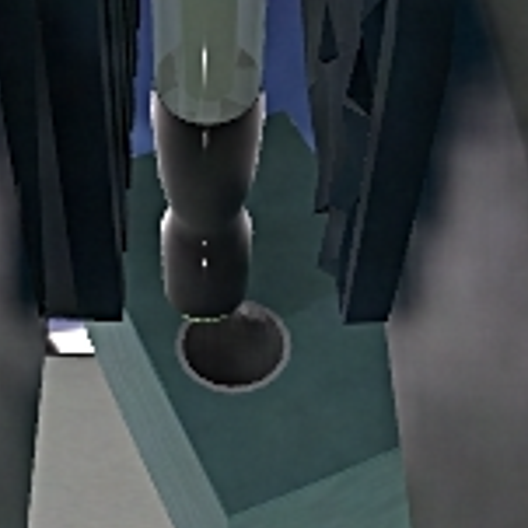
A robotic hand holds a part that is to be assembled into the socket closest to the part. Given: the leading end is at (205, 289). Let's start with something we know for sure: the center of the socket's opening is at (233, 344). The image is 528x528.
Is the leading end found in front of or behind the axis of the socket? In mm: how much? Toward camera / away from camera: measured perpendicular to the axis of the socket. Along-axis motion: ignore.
2.6 mm behind

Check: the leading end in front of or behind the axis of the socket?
behind

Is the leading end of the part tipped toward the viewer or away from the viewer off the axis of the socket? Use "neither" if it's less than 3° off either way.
away

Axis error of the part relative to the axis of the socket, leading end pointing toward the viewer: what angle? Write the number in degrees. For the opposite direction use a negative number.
-7.8

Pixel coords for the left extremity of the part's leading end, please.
(164, 288)

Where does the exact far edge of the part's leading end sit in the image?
(206, 253)

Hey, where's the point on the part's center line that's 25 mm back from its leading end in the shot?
(207, 175)

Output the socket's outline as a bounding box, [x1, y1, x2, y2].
[182, 304, 283, 386]

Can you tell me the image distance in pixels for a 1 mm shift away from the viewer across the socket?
7.0

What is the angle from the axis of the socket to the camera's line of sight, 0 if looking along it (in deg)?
31.5

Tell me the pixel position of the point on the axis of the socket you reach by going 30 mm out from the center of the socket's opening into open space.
(239, 187)

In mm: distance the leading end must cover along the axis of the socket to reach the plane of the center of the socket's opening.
8.0 mm

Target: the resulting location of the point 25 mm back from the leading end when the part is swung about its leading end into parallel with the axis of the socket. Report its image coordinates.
(206, 147)

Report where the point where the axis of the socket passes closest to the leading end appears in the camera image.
(234, 308)

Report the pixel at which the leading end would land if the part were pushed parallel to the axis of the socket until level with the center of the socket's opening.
(205, 325)
